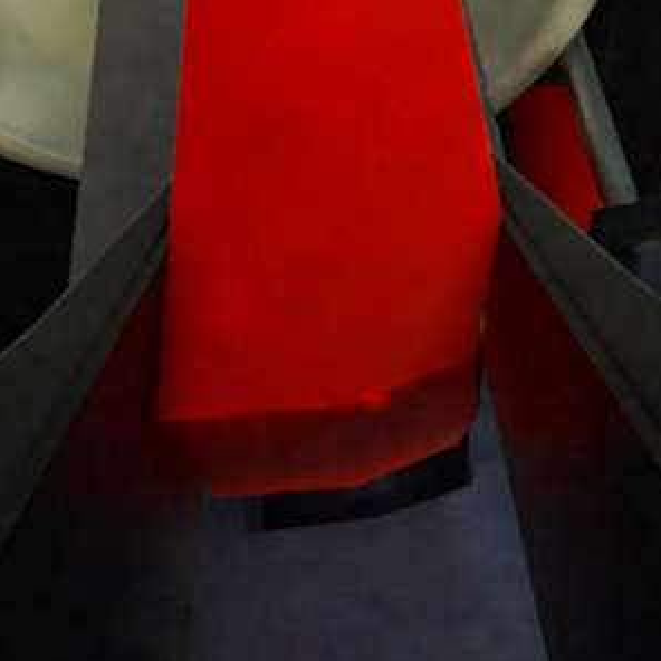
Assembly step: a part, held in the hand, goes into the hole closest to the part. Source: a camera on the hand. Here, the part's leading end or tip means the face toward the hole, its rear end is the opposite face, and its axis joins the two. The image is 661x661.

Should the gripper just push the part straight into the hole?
No. Turn the part 2 degrees counterclockwise, as seen from its rear end. Move the part 2 mm away from the camera. Then slide it straight in.
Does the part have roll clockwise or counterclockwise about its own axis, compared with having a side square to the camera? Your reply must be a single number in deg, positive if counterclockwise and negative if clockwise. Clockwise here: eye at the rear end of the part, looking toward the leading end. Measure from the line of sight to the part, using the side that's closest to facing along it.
-2
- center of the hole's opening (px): [349, 277]
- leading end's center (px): [340, 221]
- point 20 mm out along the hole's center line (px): [342, 214]
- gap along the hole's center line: 22 mm
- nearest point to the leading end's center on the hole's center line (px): [341, 207]
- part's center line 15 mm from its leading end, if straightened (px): [332, 160]
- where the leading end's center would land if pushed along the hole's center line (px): [349, 290]
